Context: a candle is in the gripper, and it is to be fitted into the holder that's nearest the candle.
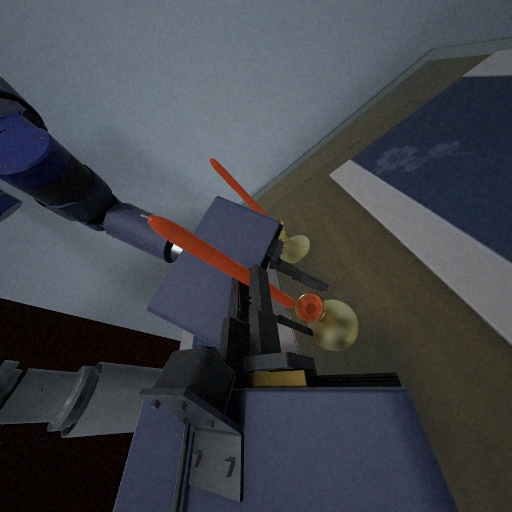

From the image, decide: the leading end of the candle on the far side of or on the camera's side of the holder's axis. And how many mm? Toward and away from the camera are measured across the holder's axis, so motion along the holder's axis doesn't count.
12.2 mm to the far side
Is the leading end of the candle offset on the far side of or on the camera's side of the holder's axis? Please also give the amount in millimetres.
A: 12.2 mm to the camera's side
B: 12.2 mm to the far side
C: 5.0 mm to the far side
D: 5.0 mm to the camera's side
B
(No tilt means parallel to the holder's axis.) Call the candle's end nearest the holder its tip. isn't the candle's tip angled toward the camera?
no
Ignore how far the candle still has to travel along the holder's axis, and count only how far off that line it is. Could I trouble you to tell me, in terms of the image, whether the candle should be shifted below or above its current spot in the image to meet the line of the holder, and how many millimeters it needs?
Above, 8.1 mm
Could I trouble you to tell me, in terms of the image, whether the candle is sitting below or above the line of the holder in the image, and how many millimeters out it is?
Below, 8.1 mm
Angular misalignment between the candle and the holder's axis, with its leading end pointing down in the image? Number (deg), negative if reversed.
-1.1
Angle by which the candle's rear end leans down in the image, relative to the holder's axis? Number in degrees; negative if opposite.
1.1
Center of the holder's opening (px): (308, 307)
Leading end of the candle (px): (291, 303)
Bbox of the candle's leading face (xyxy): [286, 298, 296, 308]
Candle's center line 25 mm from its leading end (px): (281, 297)
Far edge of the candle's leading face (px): (287, 300)
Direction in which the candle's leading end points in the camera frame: [0.56, 0.44, 0.70]
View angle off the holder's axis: 30.6 degrees
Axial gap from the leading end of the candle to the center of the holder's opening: 14.0 mm
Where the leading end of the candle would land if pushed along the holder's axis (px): (297, 307)
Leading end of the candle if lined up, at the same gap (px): (303, 302)
